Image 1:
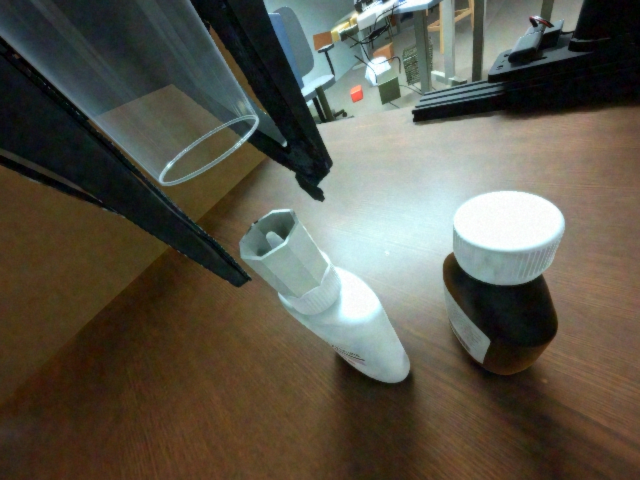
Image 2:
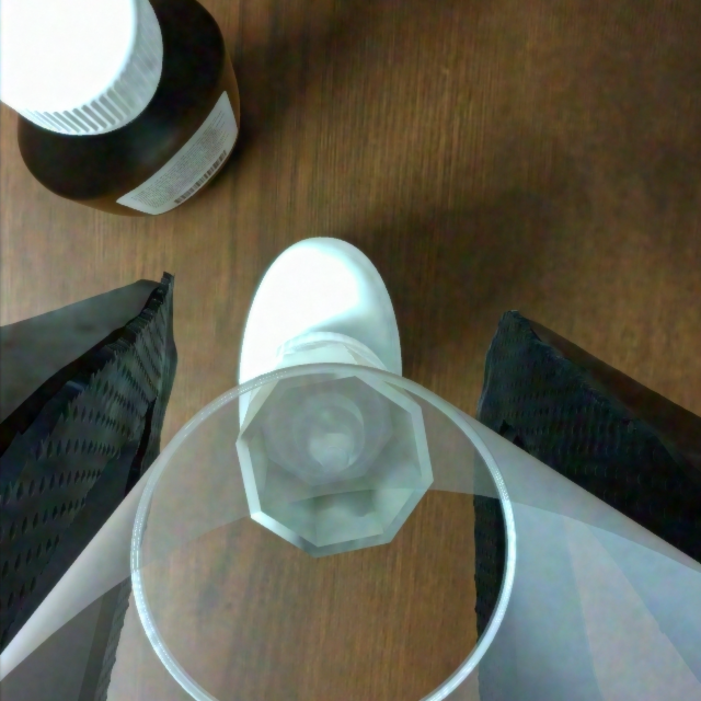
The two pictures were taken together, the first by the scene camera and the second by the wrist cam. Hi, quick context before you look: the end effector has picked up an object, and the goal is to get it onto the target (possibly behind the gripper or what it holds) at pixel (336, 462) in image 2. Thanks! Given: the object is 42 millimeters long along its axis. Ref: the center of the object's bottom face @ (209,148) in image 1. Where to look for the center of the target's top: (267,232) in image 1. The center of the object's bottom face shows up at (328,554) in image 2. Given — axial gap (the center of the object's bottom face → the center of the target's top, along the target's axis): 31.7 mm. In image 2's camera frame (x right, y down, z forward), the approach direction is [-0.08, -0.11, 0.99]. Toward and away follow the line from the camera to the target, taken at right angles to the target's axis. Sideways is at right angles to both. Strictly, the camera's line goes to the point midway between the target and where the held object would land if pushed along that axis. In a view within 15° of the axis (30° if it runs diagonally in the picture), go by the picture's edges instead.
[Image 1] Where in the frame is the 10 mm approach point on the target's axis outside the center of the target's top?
(250,212)

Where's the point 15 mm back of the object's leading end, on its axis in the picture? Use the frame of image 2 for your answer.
(344,647)

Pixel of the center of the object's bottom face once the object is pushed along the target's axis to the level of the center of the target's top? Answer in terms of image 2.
(315,452)

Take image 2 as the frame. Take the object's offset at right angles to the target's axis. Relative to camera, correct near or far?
Far

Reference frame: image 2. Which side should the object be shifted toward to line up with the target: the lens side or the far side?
the far side

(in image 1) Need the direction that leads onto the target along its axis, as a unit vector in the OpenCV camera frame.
[0.41, 0.64, 0.65]

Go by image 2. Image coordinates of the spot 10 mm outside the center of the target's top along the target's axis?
(341,486)

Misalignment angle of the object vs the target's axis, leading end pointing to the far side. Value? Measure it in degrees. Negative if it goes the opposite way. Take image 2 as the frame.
3

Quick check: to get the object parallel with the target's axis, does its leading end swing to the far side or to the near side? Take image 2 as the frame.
near side

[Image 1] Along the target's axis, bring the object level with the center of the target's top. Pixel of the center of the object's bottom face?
(274,227)

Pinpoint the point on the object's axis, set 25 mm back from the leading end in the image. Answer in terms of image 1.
(116,31)

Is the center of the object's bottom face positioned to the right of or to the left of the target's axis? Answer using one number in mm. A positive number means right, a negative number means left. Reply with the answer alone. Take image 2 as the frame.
-2.3

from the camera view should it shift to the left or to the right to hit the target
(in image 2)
to the right
